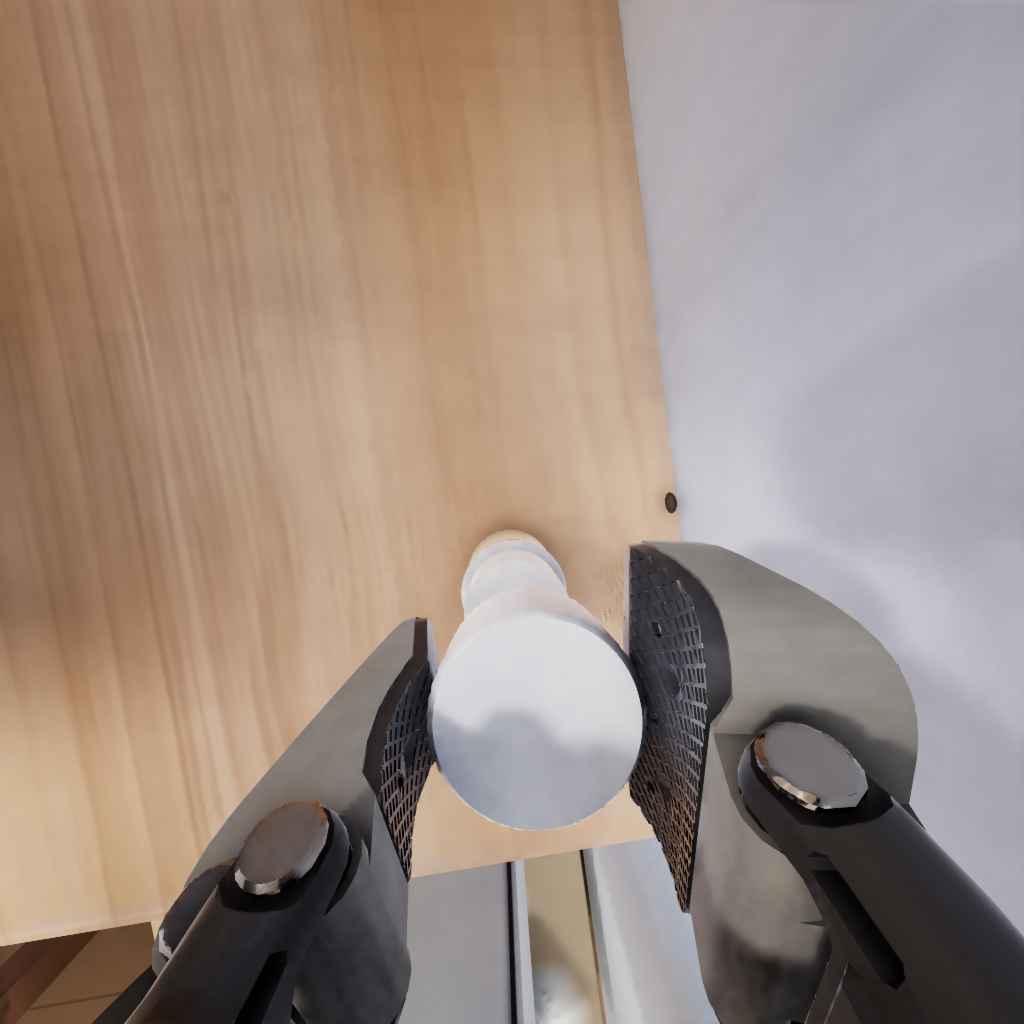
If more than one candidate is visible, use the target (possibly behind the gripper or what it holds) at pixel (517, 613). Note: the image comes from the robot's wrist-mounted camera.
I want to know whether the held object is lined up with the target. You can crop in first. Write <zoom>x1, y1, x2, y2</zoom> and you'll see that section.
<zoom>400, 510, 700, 810</zoom>
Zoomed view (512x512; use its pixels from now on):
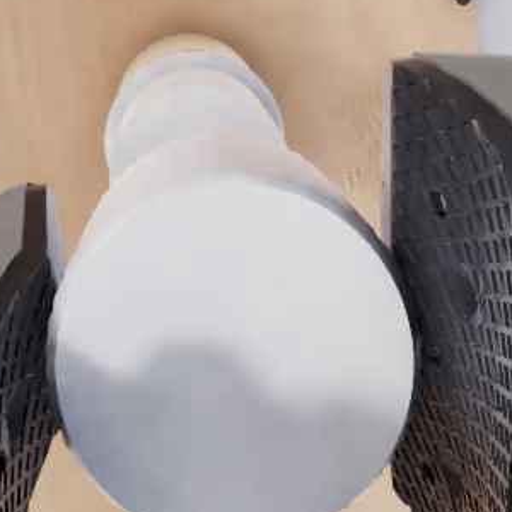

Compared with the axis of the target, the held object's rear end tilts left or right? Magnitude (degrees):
left, 1 degree

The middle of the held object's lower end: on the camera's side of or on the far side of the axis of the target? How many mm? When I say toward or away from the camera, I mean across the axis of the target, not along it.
far side, 2.9 mm

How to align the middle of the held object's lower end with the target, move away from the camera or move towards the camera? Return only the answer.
towards

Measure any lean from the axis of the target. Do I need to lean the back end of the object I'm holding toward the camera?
No.

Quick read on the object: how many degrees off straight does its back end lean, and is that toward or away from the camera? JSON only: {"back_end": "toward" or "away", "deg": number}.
{"back_end": "toward", "deg": 4}

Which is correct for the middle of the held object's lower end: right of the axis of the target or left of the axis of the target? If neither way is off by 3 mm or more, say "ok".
ok

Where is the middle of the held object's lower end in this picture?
[221, 273]

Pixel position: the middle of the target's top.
[201, 177]

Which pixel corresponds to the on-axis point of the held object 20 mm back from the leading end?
[232, 344]

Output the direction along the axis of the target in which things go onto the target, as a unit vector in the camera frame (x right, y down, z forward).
[-0.04, -0.05, 1.00]

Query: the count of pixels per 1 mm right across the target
5.7

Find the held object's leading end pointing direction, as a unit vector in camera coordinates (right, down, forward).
[-0.01, 0.02, 1.00]

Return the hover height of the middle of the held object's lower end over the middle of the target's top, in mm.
32.8 mm

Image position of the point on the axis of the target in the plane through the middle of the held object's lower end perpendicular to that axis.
[214, 252]

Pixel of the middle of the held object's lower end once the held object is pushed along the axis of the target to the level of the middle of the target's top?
[206, 192]

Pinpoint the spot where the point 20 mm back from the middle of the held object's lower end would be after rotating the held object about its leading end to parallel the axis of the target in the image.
[237, 359]

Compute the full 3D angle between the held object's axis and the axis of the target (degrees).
4 degrees
